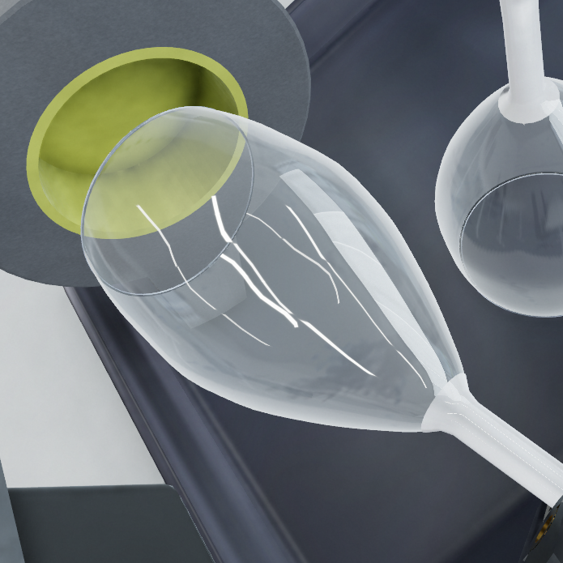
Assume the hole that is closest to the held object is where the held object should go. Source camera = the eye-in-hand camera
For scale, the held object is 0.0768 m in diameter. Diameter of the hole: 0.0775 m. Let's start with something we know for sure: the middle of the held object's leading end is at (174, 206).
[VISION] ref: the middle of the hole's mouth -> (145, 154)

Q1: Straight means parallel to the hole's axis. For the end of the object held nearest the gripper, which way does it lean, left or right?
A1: right
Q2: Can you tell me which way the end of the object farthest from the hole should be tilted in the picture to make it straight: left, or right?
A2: Left
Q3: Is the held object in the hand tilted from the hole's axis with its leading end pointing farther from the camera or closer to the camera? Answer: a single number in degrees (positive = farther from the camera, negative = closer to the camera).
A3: 5.4
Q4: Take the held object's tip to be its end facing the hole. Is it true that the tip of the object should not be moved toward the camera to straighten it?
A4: No
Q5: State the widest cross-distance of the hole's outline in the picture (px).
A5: 212 px
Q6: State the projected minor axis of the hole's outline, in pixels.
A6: 159 px
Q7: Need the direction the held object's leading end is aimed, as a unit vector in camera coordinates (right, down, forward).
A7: [-0.66, -0.47, 0.59]
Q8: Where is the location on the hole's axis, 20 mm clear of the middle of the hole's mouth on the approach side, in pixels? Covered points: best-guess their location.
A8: (166, 188)
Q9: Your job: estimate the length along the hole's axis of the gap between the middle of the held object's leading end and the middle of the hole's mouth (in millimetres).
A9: 29 mm
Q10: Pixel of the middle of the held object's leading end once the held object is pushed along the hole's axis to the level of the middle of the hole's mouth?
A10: (143, 155)
